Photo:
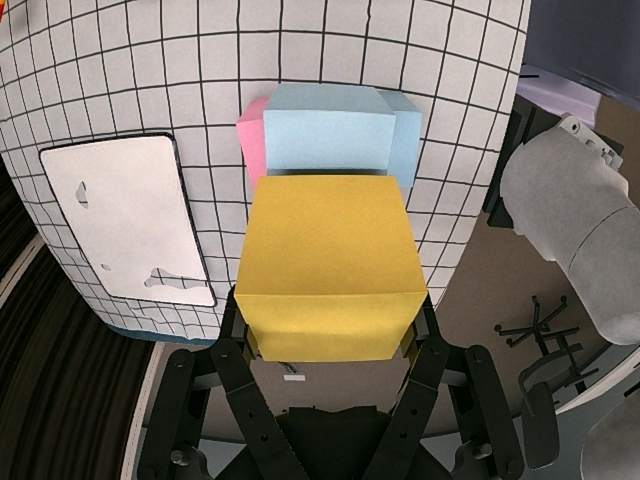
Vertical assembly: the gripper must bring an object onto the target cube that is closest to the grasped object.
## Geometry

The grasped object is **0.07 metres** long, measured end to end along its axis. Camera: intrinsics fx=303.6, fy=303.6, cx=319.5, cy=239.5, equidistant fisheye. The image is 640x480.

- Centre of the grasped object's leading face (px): [326, 223]
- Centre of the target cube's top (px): [327, 170]
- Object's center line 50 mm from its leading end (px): [328, 298]
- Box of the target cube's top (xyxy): [262, 109, 398, 221]
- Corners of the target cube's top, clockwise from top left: [262, 109], [398, 115], [379, 221], [269, 219]
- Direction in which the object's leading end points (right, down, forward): [-0.01, -0.75, 0.67]
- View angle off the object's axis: 45 deg
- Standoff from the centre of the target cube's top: 1.40 cm
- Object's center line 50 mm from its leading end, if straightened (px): [329, 290]
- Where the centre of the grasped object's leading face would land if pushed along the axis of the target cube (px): [325, 209]
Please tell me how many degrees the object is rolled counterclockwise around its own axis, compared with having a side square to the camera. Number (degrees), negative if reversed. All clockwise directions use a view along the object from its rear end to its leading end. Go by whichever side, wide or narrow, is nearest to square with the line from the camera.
-2
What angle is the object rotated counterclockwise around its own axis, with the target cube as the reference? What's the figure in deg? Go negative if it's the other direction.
2
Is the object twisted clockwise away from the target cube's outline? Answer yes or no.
No
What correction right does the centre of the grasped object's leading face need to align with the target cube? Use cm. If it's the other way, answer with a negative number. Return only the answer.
0.25
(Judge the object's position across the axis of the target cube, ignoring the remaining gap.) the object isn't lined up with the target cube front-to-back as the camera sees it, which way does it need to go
forward, toward the camera
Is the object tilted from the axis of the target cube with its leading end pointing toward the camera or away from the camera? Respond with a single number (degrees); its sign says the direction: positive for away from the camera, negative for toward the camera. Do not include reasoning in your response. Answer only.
-7
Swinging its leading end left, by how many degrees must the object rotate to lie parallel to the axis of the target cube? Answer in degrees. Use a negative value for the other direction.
1
